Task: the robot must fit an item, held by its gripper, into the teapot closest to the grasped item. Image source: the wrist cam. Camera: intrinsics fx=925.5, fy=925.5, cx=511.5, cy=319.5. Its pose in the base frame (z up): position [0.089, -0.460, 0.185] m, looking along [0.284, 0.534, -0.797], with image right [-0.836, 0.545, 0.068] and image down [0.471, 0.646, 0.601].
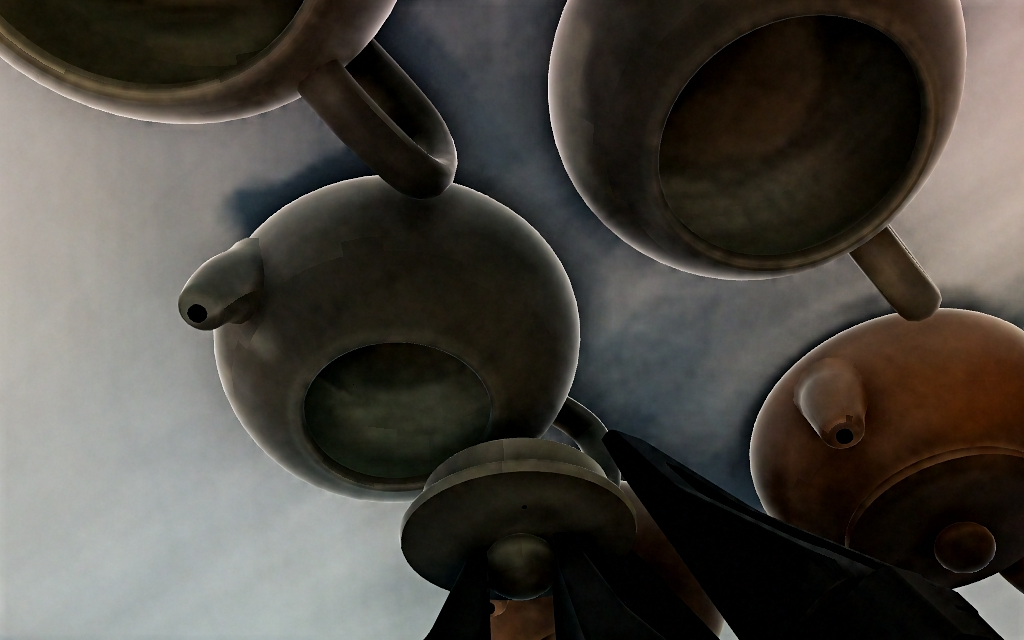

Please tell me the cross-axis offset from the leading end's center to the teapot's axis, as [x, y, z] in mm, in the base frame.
[17.7, -15.1, 0.0]

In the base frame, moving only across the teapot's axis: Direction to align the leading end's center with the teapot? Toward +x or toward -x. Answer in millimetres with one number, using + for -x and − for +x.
-17.7

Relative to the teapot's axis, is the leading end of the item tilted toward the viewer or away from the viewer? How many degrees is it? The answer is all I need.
8° toward

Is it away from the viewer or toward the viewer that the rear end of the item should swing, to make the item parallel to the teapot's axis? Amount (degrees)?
8° toward

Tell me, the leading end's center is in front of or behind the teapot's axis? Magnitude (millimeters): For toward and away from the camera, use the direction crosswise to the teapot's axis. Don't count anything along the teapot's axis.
2.6 mm behind

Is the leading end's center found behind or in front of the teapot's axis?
behind

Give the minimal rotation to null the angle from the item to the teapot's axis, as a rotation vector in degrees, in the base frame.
[6, -5, 0]

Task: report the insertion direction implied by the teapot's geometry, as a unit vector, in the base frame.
[0.00, 0.00, -1.00]

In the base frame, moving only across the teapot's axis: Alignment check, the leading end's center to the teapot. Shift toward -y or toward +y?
-y

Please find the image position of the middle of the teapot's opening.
(398, 419)

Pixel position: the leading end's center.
(515, 494)

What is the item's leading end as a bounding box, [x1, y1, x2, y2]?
[422, 436, 608, 544]

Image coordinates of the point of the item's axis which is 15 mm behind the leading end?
(520, 562)

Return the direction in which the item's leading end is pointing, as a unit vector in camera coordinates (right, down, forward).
[-0.05, -0.70, 0.71]

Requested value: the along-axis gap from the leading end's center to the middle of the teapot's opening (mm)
19.7

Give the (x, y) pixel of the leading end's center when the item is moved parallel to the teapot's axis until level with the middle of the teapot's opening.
(509, 424)
